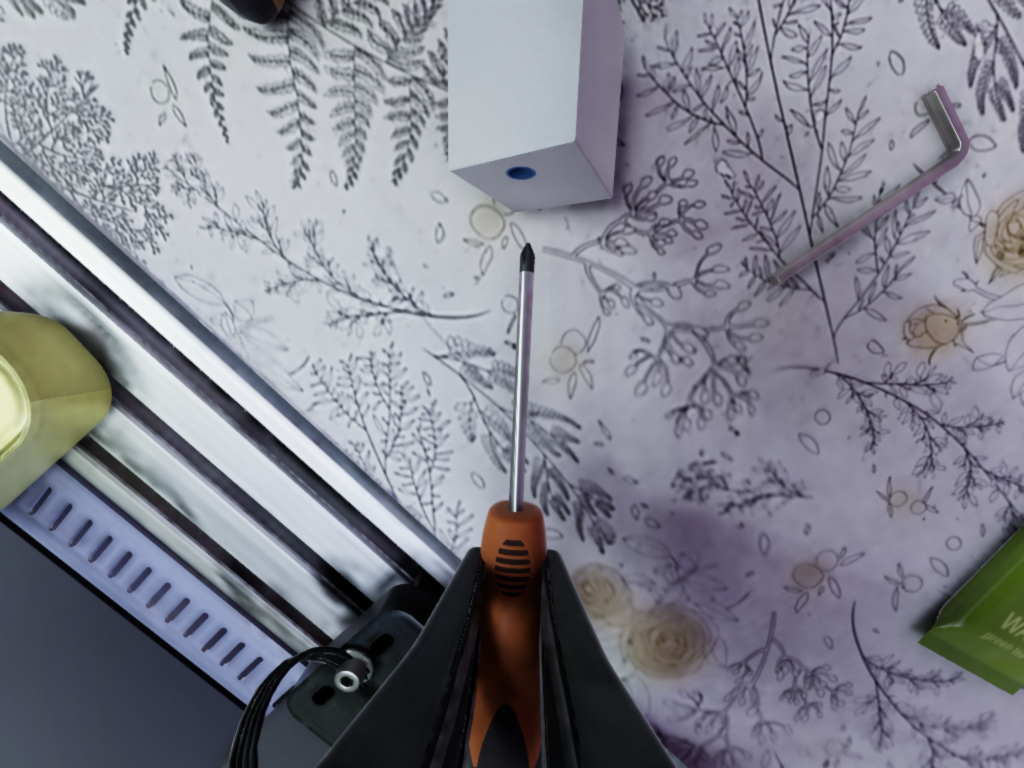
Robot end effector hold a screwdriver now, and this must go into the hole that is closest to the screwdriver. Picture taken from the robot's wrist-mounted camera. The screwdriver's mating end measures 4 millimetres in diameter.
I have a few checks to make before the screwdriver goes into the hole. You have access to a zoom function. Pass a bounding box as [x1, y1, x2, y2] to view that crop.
[360, 80, 650, 370]
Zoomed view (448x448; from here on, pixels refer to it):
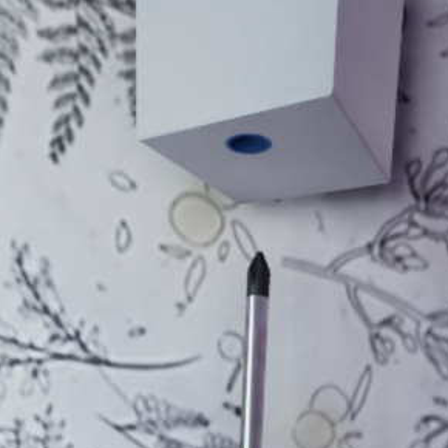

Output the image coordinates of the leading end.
[259, 252]

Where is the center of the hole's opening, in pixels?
[248, 144]

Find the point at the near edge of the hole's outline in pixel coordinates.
[248, 135]

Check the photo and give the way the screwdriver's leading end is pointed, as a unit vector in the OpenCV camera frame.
[0.05, -1.00, -0.06]

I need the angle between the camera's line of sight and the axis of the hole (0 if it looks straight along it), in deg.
68.1°

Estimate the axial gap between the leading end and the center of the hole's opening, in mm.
18.5 mm

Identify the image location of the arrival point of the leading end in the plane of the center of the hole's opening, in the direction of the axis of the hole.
[263, 133]

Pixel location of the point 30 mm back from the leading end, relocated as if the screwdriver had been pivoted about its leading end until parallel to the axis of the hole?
[253, 427]

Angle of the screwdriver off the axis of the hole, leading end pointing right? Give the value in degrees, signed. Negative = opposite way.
0.9

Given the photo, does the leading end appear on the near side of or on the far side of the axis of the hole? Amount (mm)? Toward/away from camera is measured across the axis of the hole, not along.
Near side, 4.2 mm

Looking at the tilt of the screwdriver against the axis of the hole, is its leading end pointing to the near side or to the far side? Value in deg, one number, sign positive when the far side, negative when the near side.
7.2

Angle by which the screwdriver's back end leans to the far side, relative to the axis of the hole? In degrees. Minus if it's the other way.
-7.2

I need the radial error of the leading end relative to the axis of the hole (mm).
4.9 mm
